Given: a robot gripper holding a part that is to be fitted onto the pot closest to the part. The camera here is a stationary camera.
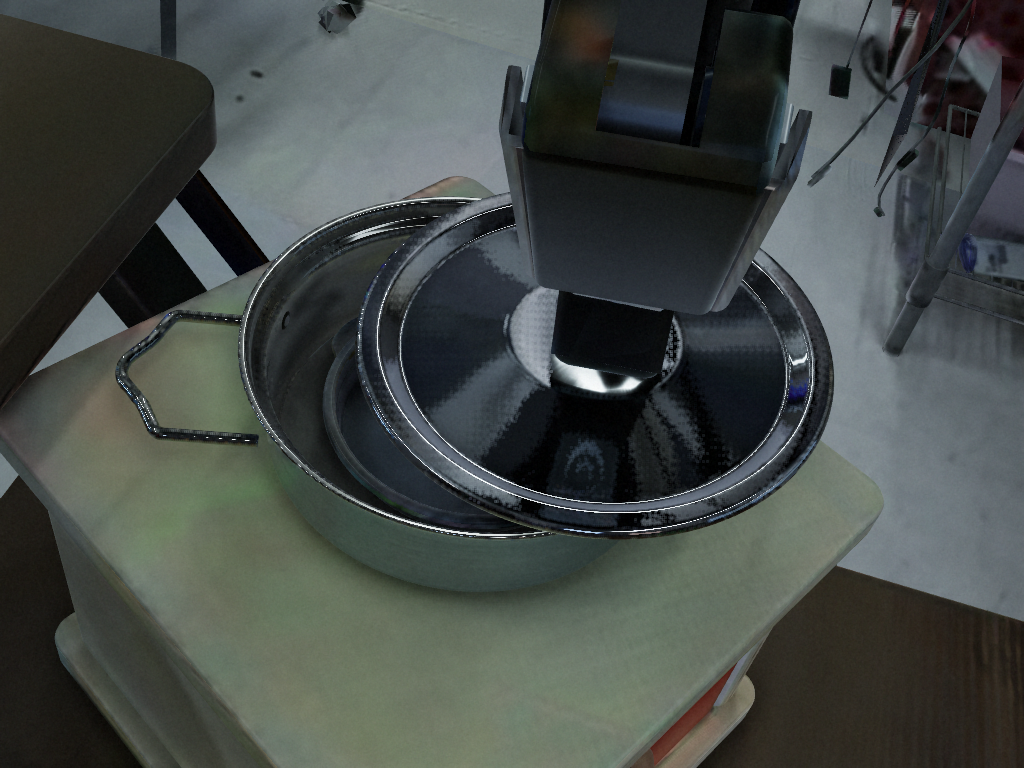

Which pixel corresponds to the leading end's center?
(593, 346)

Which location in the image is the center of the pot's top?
(480, 343)

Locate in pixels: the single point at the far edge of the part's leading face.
(615, 217)

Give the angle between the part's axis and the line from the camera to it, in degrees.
44.3°

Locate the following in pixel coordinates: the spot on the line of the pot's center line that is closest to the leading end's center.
(483, 326)

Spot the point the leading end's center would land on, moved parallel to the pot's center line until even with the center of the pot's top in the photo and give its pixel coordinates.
(589, 363)

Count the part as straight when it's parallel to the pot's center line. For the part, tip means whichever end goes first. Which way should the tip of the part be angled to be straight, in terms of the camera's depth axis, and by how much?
Toward the camera, 2.1°

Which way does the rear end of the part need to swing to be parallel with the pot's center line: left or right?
right

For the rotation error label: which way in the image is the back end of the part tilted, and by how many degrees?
Left, 4.4°
